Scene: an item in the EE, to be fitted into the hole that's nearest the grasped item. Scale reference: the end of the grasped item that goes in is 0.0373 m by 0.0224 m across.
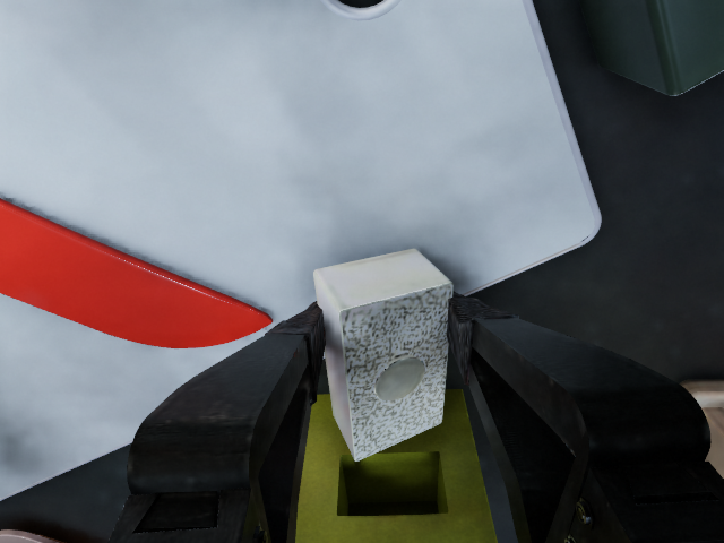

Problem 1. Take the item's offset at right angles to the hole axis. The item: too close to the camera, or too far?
Too far
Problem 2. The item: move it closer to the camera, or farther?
Closer
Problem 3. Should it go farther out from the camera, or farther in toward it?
Farther in toward the camera, 19.5 mm.
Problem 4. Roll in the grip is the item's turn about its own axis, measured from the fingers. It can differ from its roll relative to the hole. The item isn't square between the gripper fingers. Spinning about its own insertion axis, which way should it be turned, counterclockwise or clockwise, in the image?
clockwise
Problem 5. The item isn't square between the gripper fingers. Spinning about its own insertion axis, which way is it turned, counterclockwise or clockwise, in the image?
counterclockwise
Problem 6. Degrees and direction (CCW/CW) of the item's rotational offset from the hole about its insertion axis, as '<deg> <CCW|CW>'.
25 CCW
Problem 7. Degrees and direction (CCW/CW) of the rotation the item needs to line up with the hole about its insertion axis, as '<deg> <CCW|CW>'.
25 CW
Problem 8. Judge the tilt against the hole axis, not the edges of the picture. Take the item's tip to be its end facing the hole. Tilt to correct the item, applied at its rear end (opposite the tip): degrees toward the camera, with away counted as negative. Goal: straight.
-2°
